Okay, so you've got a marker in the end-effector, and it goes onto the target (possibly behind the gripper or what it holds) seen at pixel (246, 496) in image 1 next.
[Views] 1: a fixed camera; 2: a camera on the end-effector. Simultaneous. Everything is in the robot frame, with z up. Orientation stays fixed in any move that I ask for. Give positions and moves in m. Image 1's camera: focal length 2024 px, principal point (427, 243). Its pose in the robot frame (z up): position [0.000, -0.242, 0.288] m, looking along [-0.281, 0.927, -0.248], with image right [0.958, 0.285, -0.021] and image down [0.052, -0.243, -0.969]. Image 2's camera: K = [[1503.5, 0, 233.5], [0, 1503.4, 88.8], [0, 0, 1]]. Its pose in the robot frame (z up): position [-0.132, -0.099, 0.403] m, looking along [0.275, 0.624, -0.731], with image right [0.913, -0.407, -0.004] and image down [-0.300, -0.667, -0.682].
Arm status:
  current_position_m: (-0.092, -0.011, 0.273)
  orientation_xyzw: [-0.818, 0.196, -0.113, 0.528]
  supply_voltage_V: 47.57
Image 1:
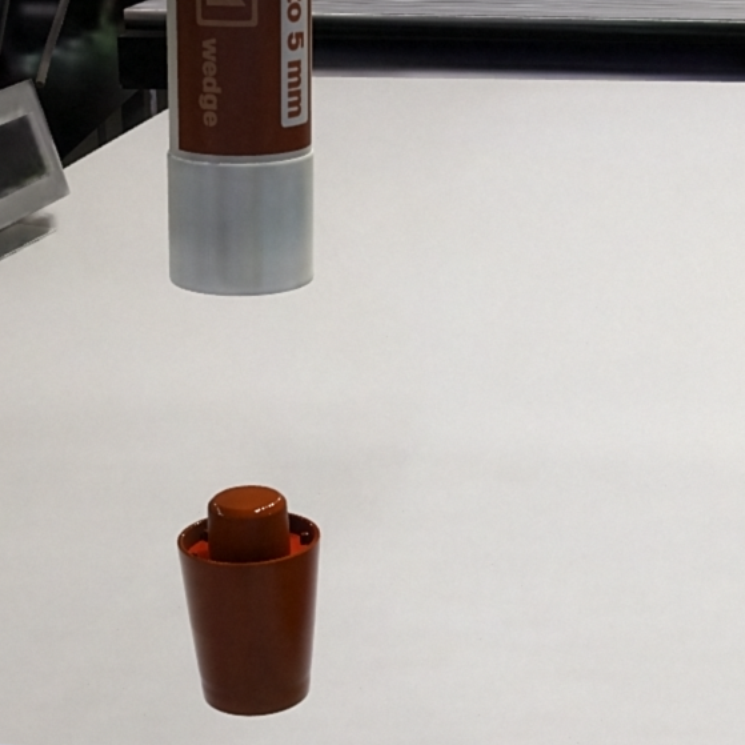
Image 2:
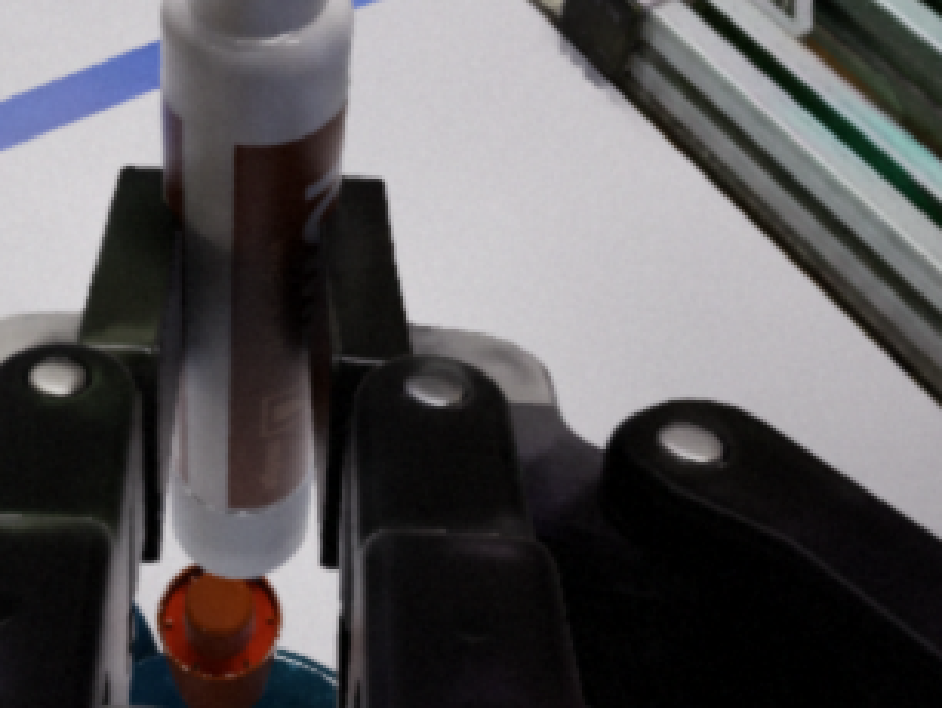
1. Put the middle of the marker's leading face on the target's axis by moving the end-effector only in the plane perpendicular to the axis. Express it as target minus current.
(-0.002, 0.003, 0.000)

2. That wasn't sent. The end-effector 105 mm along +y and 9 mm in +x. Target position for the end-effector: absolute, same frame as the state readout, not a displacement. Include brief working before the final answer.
Now at (-0.092, -0.011, 0.273)
Move by (0.009, 0.105, 0.000)
x: -0.092 + 0.009 = -0.083
y: -0.011 + 0.105 = 0.094
z: 0.273 + 0.000 = 0.273
Answer: (-0.083, 0.094, 0.273)
